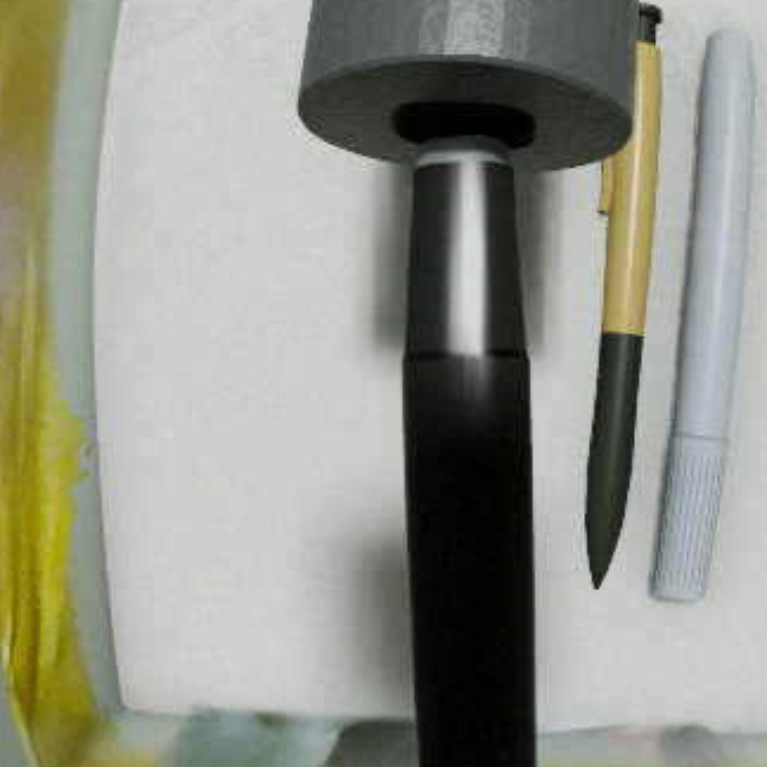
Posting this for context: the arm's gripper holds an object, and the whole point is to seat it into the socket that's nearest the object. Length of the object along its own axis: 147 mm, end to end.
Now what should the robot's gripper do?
Swing the object's rear end 5 degrees left, pivoting on its leading end. Move the object 2 mm to the near side. Then push it straight in.
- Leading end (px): x=463, y=149
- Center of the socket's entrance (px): x=463, y=127
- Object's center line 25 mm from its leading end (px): x=467, y=354
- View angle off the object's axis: 70 degrees
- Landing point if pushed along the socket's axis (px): x=464, y=132
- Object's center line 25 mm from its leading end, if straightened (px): x=446, y=354
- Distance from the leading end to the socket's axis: 2 mm
